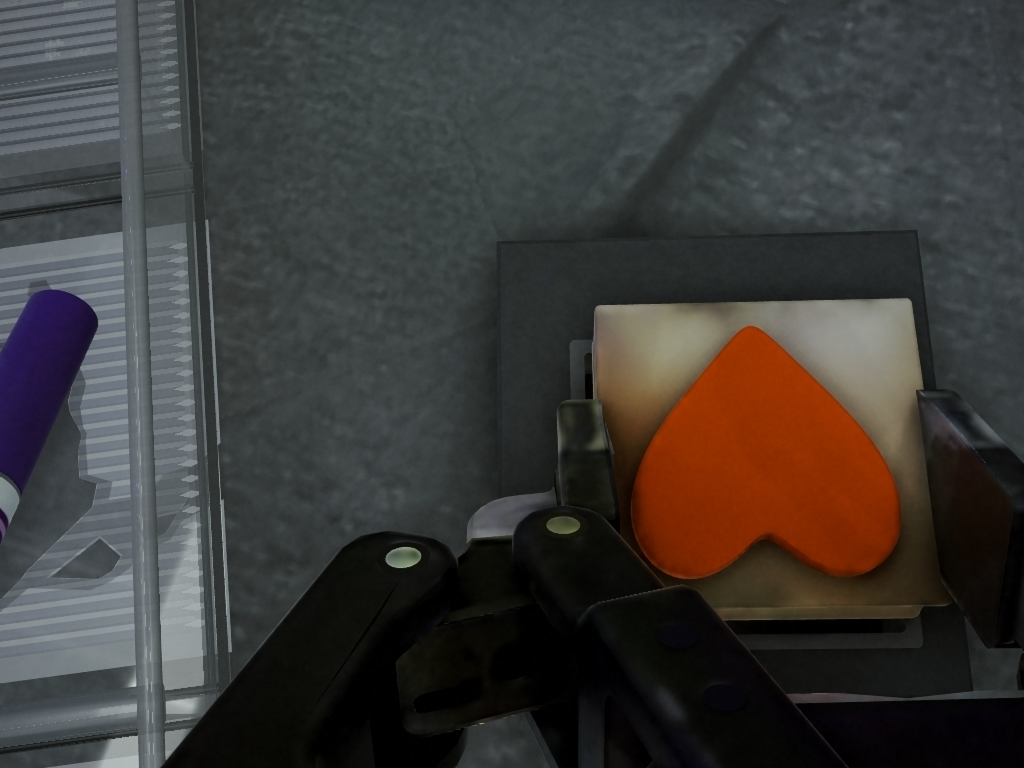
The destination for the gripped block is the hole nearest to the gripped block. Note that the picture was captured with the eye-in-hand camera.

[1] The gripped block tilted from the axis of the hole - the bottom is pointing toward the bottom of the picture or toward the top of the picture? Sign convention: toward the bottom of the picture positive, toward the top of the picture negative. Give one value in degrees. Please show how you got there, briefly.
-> Bottom at (745, 475)
20 mm back along its center line: (767, 442)
If it were straight, that would be at (767, 449)
The difference has a component of 7.1 px toward the top of the picture
At about 6.54 px/mm, that's 7.1 / 6.54 = 1.1 mm
Its top leans asin(1.1 / 20) = 3° that way, so its bottom points toward the bottom of the picture
Final answer: 3
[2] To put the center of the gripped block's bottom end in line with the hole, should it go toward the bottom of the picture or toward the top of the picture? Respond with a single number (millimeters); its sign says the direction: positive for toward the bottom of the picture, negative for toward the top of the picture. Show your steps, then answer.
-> Bottom at (745, 475), hole at (738, 486)
Gap along the axis ≈ 6.9 mm
Pushed straight in, it lands at (738, 482)
Its miss has a component of 3.9 px toward the top of the picture
Scale that way ≈ 5.69 px/mm
Offset = 3.9 / 5.69 = 0.7 mm
Final answer: 0.7
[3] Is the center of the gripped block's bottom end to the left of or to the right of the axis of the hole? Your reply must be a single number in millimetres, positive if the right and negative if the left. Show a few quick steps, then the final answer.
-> Bottom at (745, 475), hole at (738, 486)
Gap along the axis ≈ 6.9 mm
Pushed straight in, it lands at (738, 482)
Its miss has a component of 0.8 px to the right
Scale that way ≈ 5.8 px/mm
Offset = 0.8 / 5.8 = 0.1 mm
Final answer: 0.1
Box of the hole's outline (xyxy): [584, 346, 906, 636]
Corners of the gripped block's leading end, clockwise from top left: (591, 345), (879, 338), (915, 618), (600, 622)
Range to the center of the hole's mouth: 19.0 cm
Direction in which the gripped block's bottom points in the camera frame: [0.04, 0.32, 0.94]
